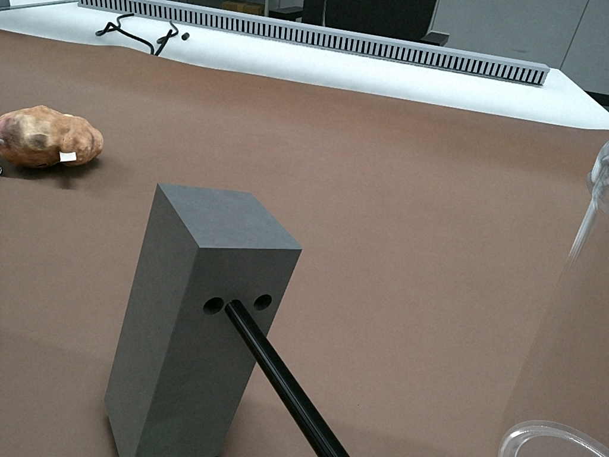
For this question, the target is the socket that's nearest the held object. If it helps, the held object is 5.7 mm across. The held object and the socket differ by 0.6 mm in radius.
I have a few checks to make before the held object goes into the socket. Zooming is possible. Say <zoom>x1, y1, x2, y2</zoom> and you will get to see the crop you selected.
<zoom>170, 250, 290, 370</zoom>
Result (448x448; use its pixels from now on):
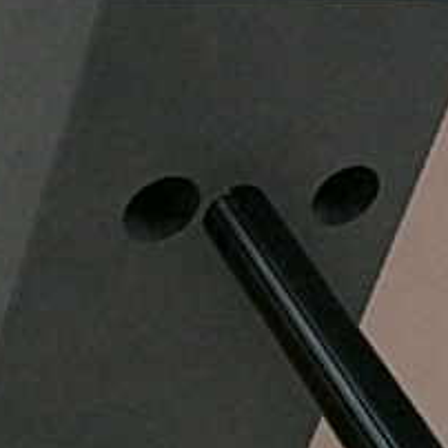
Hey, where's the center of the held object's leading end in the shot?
[235, 213]
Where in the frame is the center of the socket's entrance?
[162, 209]
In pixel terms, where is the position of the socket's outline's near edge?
[146, 185]
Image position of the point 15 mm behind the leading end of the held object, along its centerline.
[314, 331]
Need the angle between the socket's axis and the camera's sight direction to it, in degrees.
47
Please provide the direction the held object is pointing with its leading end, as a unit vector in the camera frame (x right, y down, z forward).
[-0.51, -0.47, 0.72]
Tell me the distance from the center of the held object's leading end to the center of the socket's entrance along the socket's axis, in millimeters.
6.0
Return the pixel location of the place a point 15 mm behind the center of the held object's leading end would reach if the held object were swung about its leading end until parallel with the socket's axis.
[315, 338]
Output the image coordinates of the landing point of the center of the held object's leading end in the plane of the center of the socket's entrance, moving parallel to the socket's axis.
[206, 168]
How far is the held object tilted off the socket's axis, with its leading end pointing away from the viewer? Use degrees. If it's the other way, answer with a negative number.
3
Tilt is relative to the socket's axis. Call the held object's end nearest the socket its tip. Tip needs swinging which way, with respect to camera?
Toward the camera.
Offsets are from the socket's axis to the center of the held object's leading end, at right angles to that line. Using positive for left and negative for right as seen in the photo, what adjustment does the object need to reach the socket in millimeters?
+4.9 mm
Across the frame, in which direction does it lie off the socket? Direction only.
right
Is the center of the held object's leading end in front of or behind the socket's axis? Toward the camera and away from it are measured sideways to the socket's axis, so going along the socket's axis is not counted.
In front
